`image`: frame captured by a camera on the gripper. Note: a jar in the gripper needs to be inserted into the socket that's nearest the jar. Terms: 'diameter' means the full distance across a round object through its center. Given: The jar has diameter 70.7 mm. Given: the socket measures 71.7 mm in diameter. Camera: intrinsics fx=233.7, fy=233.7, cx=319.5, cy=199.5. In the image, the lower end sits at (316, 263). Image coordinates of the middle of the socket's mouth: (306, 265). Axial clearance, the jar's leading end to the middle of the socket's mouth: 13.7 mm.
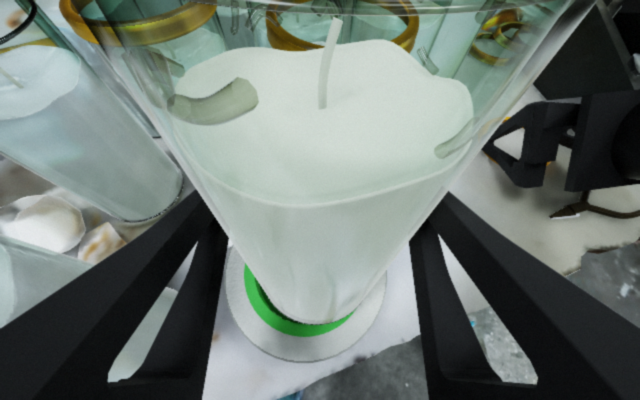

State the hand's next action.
Swing the jar's upper end 6° down in the image, pivoting on its lower end. Move the jar 7 mm left and 2 mm up in the image. Then push it straight in.
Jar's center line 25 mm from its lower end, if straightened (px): (316, 252)
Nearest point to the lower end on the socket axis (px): (305, 260)
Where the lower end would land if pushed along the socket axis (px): (316, 268)
